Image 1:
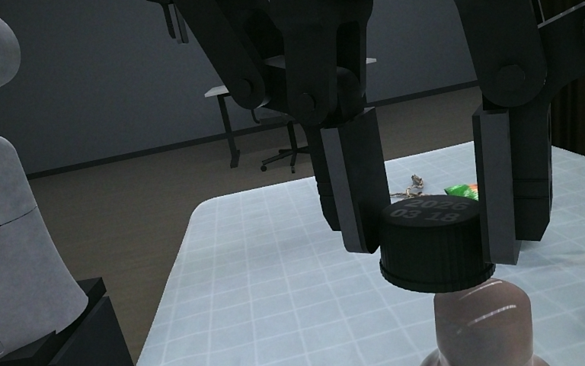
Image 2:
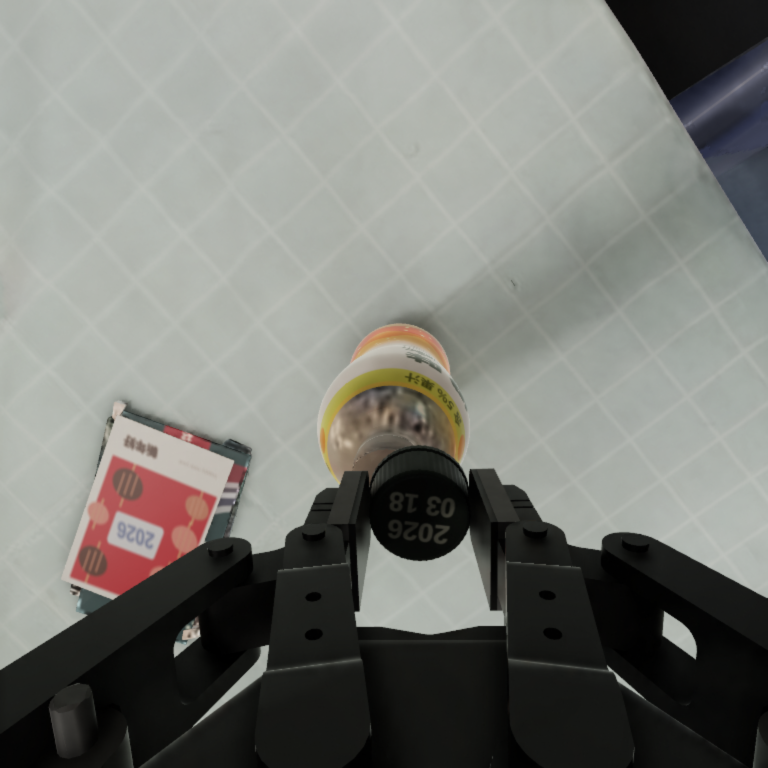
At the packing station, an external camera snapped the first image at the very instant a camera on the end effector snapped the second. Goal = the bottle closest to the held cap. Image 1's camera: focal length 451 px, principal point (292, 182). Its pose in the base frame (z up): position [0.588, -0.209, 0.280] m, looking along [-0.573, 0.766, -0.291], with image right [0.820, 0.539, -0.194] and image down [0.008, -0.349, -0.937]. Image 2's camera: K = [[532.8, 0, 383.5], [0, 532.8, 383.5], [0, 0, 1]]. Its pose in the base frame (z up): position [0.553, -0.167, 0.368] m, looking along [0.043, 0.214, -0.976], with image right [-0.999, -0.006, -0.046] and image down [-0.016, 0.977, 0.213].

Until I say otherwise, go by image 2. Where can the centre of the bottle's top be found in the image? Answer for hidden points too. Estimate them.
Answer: (387, 485)
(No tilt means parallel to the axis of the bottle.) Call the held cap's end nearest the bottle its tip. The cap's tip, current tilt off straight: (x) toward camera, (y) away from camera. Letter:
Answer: x
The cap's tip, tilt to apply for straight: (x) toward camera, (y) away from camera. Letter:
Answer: y
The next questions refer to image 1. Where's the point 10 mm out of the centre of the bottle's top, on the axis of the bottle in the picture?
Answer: (477, 268)
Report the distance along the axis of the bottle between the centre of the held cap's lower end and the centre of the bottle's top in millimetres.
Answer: 11.0 mm
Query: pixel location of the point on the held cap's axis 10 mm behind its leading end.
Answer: (432, 232)
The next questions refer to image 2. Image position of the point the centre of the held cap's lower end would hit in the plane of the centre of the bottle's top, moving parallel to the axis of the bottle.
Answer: (418, 476)
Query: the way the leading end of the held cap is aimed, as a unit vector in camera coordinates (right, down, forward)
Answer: [0.04, -0.27, 0.96]
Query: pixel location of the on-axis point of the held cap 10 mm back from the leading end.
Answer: (419, 506)
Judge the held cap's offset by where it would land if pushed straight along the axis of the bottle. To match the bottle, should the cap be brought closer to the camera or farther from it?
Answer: Farther
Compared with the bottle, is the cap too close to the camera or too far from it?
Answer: Too close
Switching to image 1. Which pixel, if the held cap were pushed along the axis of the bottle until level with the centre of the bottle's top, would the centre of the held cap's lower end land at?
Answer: (439, 300)
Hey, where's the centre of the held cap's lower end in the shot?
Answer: (435, 266)
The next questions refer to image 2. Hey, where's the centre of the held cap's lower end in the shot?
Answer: (418, 490)
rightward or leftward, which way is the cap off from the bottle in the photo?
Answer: rightward
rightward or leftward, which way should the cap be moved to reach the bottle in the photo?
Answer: leftward
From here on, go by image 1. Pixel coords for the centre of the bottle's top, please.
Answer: (480, 300)
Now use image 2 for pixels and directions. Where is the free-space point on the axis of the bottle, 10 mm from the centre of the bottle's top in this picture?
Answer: (385, 497)
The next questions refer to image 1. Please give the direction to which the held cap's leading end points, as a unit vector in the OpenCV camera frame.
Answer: [0.17, 0.96, 0.24]
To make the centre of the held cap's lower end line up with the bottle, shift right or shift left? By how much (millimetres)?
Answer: 10.7 mm right
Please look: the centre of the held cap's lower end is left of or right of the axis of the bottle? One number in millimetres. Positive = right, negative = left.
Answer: -10.7
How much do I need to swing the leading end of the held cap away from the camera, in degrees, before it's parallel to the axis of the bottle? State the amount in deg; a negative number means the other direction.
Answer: +4
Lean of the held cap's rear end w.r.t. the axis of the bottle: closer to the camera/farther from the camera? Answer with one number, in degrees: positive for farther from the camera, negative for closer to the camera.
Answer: +4
